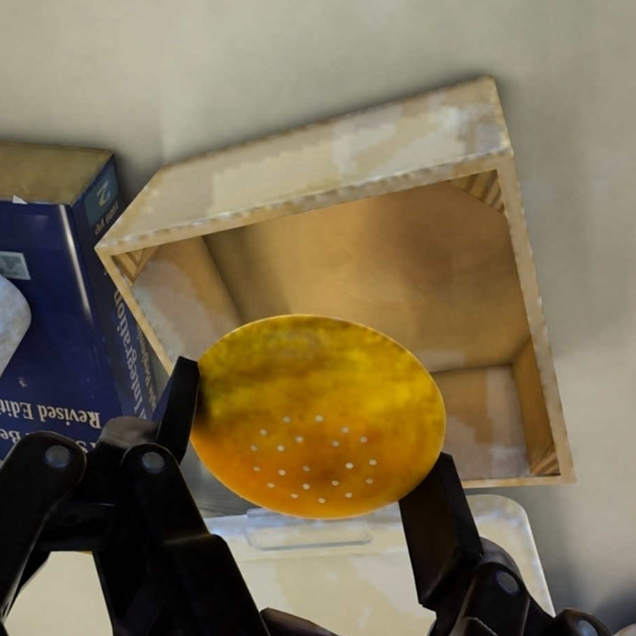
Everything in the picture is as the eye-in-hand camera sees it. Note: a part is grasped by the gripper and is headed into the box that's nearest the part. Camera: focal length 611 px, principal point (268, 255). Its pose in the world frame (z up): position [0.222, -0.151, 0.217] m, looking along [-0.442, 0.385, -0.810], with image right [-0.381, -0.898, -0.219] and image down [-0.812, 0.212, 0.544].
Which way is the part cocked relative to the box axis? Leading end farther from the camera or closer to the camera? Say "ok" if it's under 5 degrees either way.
ok
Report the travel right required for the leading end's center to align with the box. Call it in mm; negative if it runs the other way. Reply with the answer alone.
7
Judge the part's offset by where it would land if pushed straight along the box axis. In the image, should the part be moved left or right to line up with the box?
Right
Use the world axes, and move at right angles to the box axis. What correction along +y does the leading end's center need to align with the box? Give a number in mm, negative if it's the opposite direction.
0
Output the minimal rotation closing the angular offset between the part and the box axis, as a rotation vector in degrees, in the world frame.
[-5, 1, 0]
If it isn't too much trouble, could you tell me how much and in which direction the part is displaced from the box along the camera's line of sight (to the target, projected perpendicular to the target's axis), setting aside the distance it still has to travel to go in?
12 mm toward the camera
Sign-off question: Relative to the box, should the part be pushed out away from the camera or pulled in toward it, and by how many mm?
Out away from the camera, 12 mm
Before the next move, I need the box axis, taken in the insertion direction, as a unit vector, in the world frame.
[0.00, 0.00, -1.00]
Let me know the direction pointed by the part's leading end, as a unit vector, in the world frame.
[0.02, 0.08, -1.00]
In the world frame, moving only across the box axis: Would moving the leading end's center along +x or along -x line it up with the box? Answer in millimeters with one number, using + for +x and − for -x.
-13
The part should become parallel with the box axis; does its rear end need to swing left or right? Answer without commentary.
Left
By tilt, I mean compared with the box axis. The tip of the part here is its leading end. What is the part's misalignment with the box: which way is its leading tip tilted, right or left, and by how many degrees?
Left, 5 degrees
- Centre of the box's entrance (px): (341, 368)
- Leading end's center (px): (312, 408)
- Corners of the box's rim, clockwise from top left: (110, 254), (497, 165), (561, 476), (247, 491)
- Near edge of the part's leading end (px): (329, 312)
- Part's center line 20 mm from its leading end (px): (306, 465)
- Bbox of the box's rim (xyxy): [110, 165, 561, 491]
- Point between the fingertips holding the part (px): (304, 412)
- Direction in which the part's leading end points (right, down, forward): [0.14, -0.54, 0.83]
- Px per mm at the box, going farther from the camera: 2.1
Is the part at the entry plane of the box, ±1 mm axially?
No
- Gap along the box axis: 31 mm
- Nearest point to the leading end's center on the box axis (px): (329, 439)
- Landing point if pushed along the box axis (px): (327, 339)
